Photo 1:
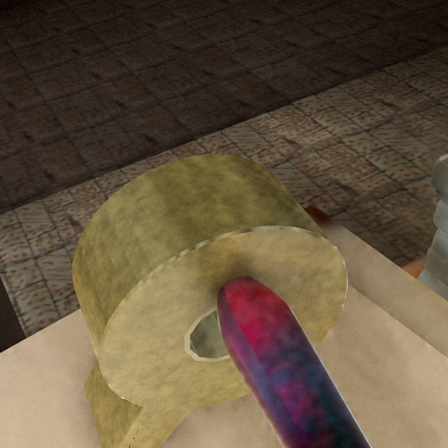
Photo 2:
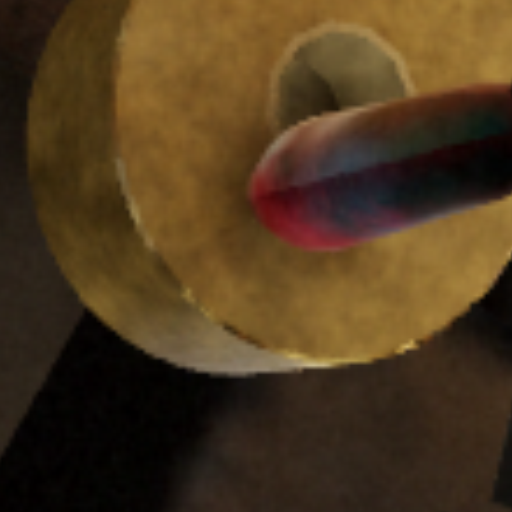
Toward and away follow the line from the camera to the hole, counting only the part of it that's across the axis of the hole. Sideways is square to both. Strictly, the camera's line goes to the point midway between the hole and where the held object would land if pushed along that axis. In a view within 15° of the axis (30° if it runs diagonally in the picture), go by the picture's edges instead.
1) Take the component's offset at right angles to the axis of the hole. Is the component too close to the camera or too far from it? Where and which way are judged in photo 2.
Too close
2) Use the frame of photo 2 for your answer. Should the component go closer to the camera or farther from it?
Farther
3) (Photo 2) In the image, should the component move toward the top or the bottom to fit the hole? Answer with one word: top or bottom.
top
